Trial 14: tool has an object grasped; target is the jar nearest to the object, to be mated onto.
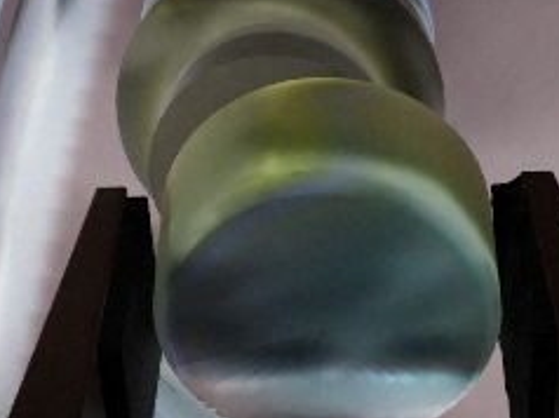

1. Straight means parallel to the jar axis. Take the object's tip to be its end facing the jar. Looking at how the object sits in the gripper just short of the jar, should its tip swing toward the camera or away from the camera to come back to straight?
Its tip should swing 13.9° away from the camera.

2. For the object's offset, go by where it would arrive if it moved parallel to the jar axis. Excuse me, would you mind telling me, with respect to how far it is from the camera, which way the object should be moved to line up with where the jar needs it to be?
Nearer the camera

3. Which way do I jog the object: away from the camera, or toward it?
toward

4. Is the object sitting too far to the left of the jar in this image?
No

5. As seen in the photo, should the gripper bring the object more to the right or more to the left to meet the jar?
It should bring it more to the left.

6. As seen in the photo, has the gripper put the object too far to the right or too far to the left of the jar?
It has put it too far to the right.
